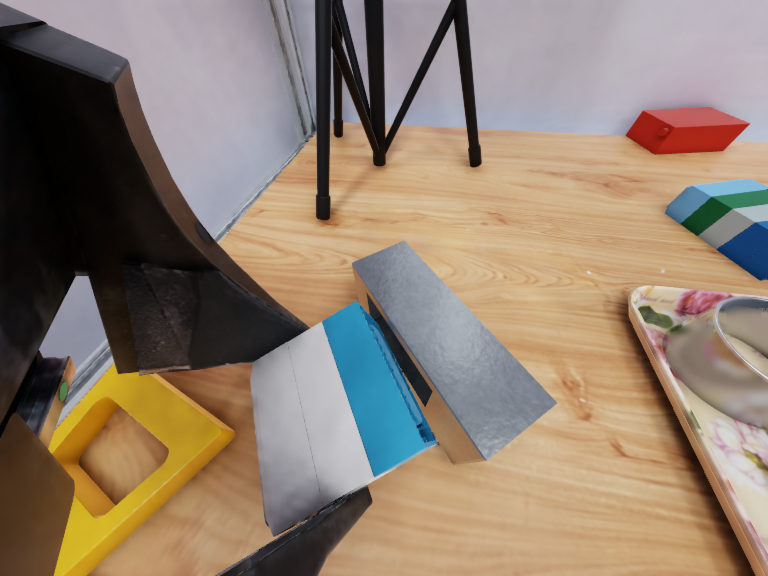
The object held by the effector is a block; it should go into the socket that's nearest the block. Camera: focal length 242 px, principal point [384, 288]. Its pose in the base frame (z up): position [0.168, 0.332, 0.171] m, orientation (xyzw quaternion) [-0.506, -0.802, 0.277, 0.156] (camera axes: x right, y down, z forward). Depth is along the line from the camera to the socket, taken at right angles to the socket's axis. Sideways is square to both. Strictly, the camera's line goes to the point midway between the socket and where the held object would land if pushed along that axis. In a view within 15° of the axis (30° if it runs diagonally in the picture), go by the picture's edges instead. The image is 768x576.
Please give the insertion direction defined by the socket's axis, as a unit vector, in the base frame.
[-0.83, 0.56, 0.00]

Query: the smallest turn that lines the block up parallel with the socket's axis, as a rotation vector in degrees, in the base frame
[-10, -14, 5]
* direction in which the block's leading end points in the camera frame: [0.86, -0.51, -0.02]

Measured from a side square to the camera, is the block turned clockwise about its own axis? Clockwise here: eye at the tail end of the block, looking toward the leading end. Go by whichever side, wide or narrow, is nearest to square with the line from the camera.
no

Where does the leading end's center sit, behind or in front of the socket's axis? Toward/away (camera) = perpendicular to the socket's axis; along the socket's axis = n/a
in front
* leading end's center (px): [395, 368]
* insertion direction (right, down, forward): [0.87, -0.41, 0.28]
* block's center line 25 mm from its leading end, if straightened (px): [344, 398]

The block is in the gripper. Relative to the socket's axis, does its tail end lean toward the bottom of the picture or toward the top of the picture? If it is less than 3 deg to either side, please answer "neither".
neither
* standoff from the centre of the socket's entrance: 0.0106 m
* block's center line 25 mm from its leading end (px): [347, 396]

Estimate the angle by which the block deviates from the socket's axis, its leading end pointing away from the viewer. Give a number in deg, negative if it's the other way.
-18

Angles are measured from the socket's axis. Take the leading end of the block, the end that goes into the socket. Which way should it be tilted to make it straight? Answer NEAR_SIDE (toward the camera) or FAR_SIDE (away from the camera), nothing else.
FAR_SIDE

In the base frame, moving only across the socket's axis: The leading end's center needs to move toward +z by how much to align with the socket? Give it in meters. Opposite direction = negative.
-0.0250
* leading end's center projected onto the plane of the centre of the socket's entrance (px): [414, 356]
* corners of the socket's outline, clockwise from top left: [366, 291], [432, 391], [425, 407], [370, 319]
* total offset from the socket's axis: 0.0305 m
